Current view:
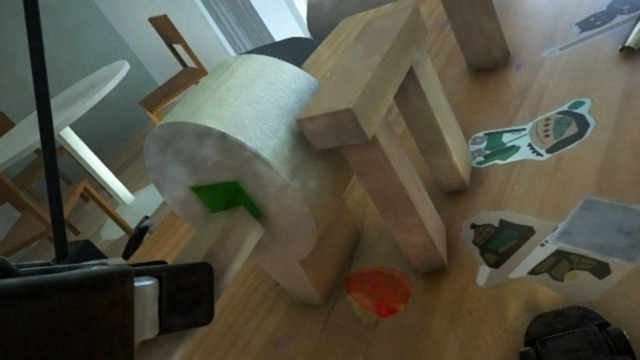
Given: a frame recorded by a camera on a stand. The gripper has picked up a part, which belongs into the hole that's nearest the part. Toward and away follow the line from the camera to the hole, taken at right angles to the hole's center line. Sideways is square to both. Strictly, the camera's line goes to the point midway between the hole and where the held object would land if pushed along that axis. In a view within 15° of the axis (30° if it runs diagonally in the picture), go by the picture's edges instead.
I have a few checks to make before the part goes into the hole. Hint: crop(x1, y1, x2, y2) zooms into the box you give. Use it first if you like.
crop(50, 90, 320, 360)
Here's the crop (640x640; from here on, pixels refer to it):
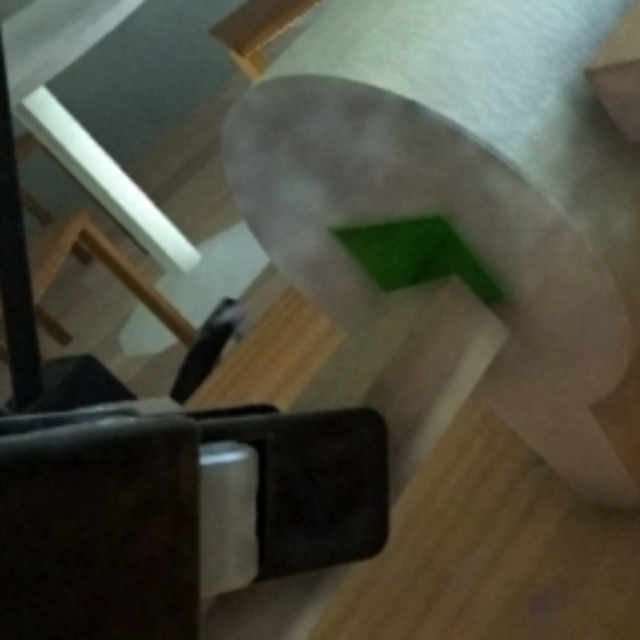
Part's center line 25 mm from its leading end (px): (361, 425)
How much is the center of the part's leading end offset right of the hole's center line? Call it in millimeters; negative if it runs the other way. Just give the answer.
+8
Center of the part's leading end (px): (442, 312)
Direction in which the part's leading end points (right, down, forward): [0.42, -0.68, 0.60]
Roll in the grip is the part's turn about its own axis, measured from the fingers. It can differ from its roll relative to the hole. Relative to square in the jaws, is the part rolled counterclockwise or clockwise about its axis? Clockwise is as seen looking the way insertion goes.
Counterclockwise
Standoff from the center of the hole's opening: 4 mm
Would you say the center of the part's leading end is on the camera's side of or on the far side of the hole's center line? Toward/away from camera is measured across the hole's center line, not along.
Far side
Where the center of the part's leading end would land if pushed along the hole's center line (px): (454, 296)
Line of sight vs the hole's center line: 61 degrees
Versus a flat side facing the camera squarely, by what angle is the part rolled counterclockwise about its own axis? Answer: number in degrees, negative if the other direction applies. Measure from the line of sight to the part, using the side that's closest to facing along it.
-22
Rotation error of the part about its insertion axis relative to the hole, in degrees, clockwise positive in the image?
-8
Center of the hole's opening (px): (417, 263)
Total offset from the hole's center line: 9 mm
